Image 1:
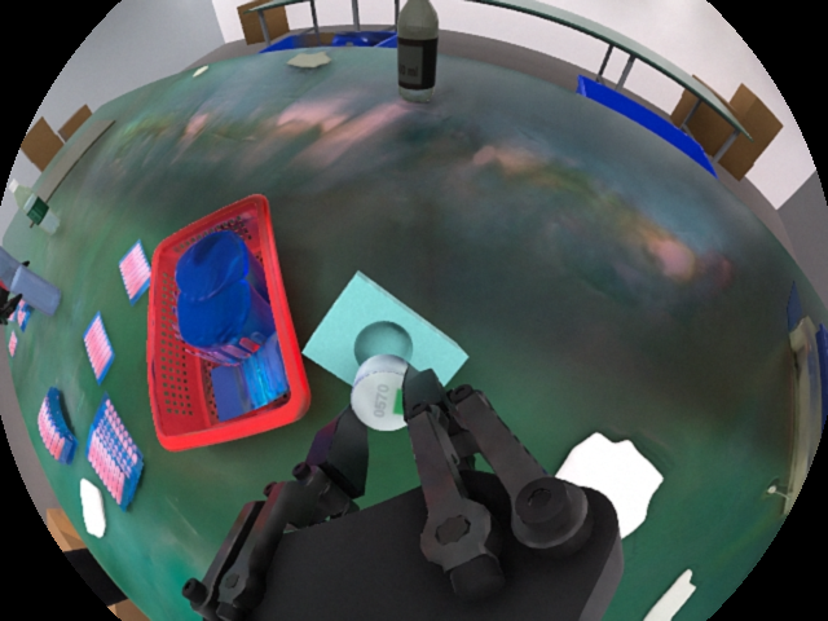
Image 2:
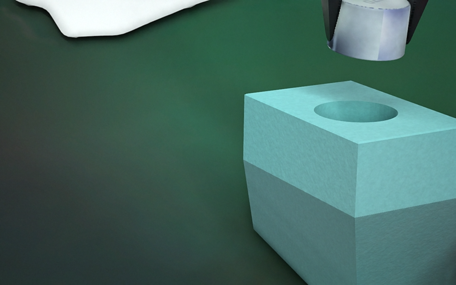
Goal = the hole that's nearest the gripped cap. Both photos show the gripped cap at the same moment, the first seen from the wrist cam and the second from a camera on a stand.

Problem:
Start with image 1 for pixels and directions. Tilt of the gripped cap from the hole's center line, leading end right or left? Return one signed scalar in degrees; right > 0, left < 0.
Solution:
+6

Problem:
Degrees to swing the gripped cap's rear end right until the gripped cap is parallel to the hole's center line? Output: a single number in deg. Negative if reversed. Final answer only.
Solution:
+6

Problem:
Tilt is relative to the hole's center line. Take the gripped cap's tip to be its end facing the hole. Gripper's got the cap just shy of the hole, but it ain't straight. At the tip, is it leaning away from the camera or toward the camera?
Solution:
Away

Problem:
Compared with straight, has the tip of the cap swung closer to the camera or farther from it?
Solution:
farther

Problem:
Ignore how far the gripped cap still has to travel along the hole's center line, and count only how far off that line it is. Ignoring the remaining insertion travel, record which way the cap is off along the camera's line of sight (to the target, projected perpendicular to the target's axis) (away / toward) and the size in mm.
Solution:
Away, 9.3 mm

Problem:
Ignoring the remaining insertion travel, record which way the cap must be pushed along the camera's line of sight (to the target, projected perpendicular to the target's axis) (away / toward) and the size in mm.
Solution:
Toward, 9.3 mm
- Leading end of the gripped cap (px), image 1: (386, 383)
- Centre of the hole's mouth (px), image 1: (383, 349)
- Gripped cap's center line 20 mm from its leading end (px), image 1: (384, 401)
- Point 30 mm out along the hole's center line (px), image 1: (387, 371)
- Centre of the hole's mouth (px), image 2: (355, 111)
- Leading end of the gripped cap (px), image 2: (365, 49)
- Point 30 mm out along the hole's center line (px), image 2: (359, 39)
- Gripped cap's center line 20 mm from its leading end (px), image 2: (372, 2)
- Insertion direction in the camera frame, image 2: [-0.01, 0.96, 0.28]
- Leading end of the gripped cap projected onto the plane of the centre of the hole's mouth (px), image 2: (362, 106)
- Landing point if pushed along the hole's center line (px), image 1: (383, 364)

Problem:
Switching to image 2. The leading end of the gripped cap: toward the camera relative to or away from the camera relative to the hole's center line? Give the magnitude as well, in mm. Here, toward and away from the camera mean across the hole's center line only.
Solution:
Away, 9.0 mm

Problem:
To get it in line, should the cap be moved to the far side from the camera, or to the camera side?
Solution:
To the camera side, 9.0 mm.
